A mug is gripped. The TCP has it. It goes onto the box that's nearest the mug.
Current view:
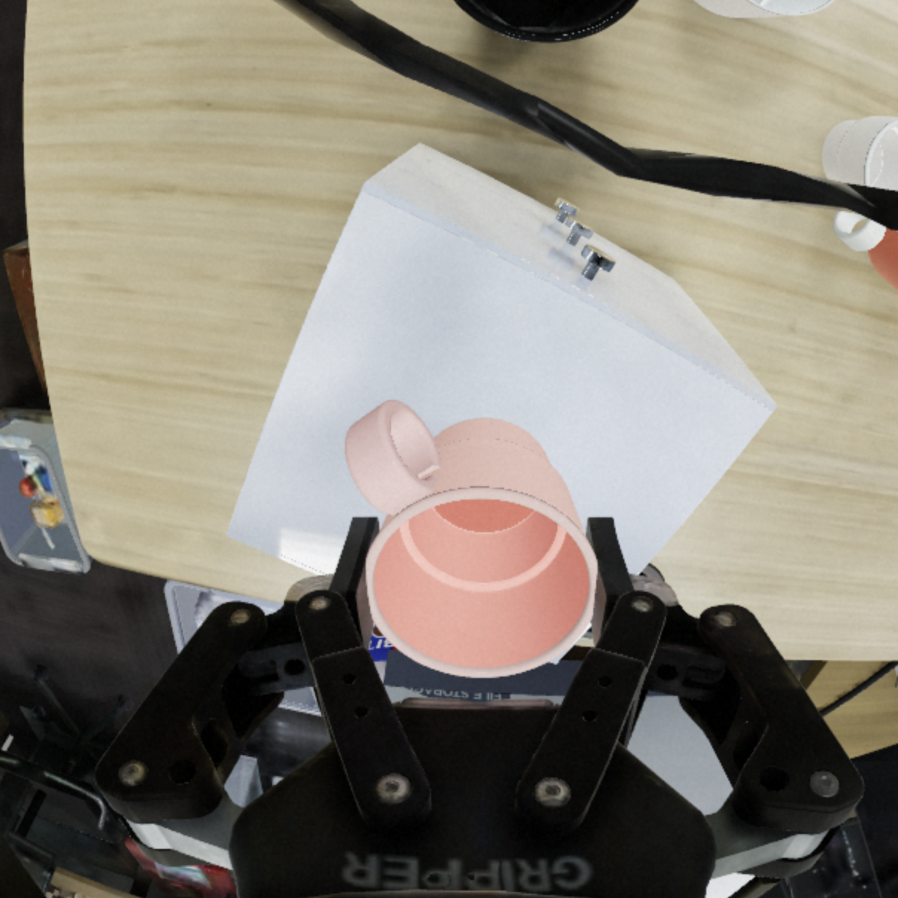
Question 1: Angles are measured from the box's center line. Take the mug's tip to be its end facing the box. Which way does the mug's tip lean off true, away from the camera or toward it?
Away
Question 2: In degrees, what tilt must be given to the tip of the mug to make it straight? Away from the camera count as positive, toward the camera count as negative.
-7°
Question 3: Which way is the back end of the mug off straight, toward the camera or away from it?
Toward the camera, by 7°.
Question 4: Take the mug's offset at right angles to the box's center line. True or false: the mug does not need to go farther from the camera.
False
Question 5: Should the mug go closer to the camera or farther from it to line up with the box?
Farther
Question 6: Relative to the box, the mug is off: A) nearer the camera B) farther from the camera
A
